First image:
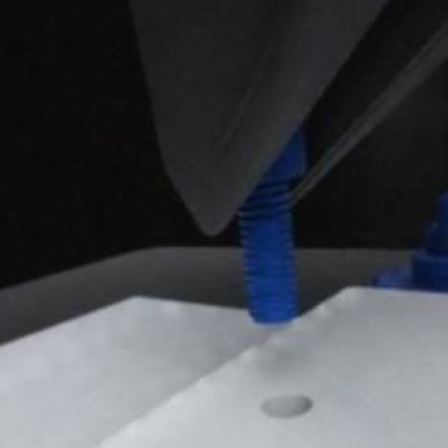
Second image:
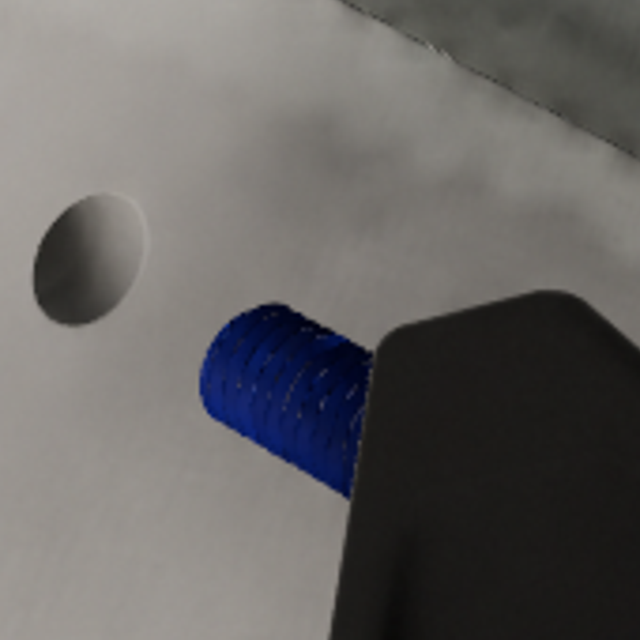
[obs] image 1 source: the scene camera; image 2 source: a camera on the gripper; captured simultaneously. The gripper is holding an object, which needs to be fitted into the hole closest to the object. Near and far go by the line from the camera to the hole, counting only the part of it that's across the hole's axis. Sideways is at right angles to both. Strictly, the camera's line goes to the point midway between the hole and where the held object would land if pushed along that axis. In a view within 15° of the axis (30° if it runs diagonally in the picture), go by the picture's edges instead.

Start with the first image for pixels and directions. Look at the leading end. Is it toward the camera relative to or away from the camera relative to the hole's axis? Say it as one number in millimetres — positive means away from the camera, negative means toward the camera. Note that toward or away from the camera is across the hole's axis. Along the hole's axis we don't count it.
-2
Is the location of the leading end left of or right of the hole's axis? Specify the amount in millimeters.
left, 1 mm
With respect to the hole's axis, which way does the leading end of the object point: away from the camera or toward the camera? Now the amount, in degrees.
0°
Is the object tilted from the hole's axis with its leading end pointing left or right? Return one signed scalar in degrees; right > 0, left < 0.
0
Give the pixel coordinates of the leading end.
(274, 315)
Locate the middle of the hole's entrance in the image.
(286, 404)
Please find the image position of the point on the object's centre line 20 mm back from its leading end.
(261, 180)
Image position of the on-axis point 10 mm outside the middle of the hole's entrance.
(282, 353)
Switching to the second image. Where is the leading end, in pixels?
(249, 361)
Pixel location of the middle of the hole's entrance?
(92, 260)
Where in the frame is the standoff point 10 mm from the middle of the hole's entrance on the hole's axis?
(191, 316)
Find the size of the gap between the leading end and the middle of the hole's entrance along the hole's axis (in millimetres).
17 mm
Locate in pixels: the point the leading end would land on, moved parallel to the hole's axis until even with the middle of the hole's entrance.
(69, 259)
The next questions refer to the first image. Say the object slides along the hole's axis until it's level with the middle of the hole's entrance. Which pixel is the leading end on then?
(282, 409)
